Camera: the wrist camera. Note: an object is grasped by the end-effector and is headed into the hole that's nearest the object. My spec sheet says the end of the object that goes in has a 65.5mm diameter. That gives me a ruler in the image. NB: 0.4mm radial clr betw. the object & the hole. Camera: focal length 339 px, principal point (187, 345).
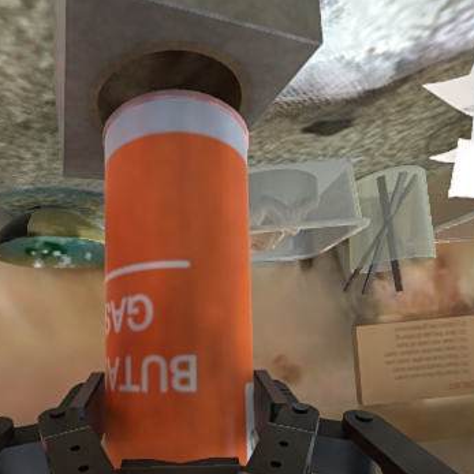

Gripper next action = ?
Swing the object's rear end 4 deg right and 5 deg away from the camera, pivoting on its leading end. Move the object 1 mm left and 3 mm away from the camera. Then slide it straight in.
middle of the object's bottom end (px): (176, 146)
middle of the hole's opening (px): (170, 111)
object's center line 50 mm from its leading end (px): (177, 252)
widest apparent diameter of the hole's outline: 145 px
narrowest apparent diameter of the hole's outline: 100 px
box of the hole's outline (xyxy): [96, 50, 241, 150]
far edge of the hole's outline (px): (174, 150)
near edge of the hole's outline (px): (164, 50)
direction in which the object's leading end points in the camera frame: [-0.02, -1.00, 0.06]
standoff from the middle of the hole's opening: 18 mm
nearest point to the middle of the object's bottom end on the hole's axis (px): (173, 149)
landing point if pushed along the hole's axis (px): (172, 106)
